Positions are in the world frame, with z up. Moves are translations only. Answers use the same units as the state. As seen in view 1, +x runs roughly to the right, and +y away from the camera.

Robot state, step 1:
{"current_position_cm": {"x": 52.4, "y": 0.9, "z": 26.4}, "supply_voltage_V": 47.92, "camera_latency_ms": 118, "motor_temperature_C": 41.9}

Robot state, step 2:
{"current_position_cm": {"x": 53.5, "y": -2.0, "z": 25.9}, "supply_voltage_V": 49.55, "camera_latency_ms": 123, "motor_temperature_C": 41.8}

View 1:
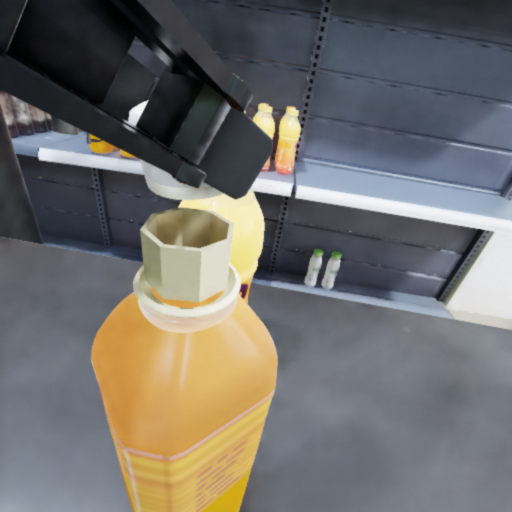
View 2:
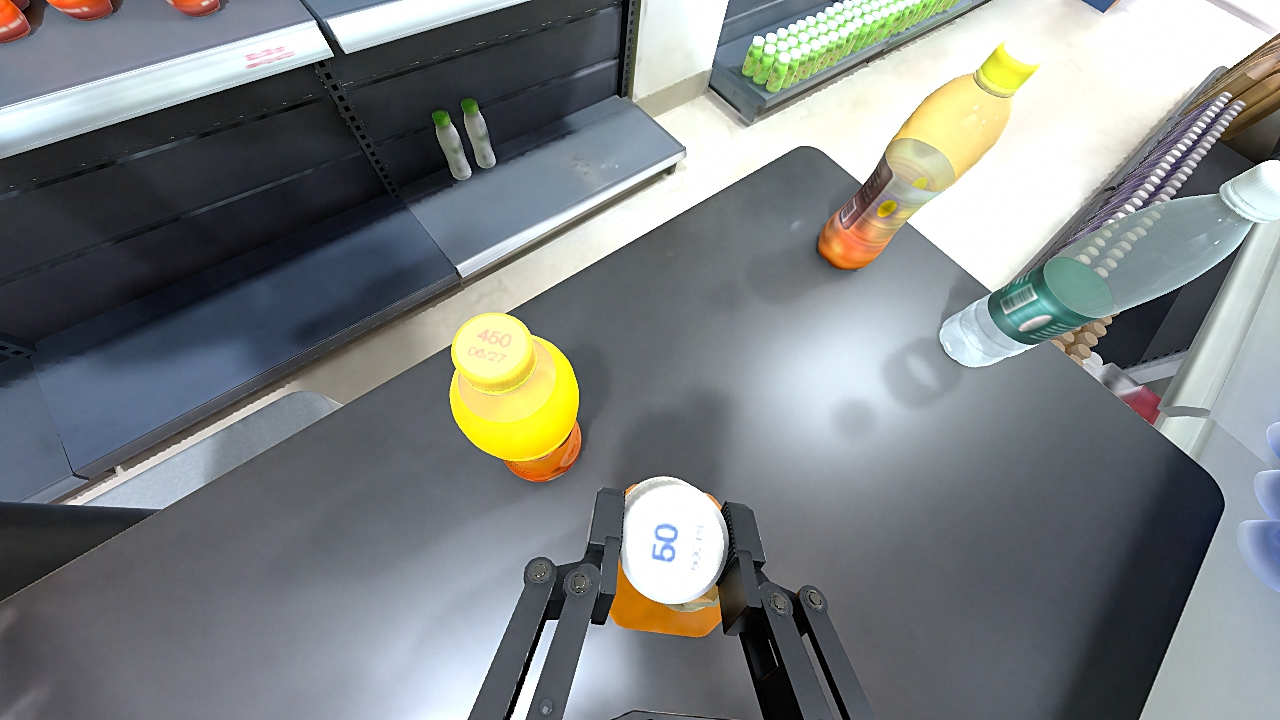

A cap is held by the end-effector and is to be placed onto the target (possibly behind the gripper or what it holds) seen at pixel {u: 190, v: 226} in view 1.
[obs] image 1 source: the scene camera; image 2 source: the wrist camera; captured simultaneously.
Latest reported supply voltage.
49.55 V
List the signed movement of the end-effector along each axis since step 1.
{"x": 1.1, "y": -2.9, "z": -0.5}
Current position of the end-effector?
{"x": 53.5, "y": -2.0, "z": 25.9}
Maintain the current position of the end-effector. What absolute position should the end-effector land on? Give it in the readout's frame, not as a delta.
{"x": 53.5, "y": -2.0, "z": 25.9}
